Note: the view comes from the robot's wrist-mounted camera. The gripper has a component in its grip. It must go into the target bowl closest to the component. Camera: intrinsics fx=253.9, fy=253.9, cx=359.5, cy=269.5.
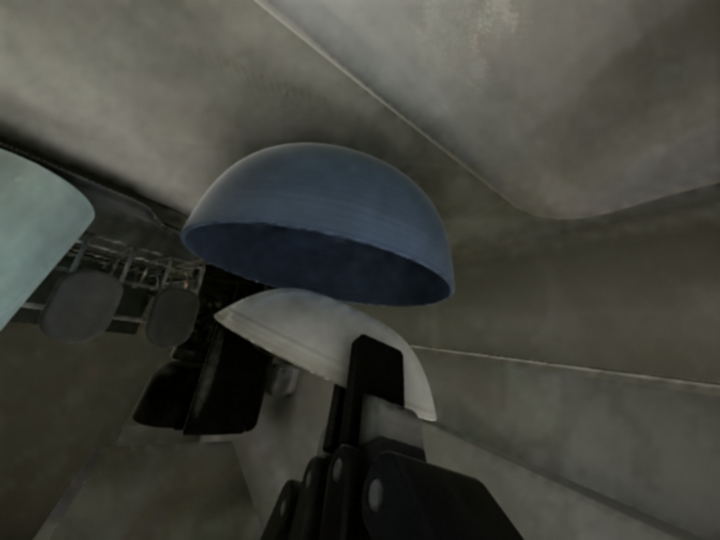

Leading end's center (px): (347, 313)
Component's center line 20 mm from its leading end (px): (334, 342)
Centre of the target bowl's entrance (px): (323, 280)
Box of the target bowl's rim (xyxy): [184, 223, 450, 305]
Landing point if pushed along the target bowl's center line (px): (352, 284)
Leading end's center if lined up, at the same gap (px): (317, 308)
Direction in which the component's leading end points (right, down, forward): [0.40, -0.86, 0.31]
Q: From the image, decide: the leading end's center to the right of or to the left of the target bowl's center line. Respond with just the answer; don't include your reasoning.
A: Right
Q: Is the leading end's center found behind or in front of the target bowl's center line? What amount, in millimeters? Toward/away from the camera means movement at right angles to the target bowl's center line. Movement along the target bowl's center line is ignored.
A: Hard to tell from this view: somewhere between 7.0 mm in front and 7.0 mm behind. I'd look again from closer, or from another side.
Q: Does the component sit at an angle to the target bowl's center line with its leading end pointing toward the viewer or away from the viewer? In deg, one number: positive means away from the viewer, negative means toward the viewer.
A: 1
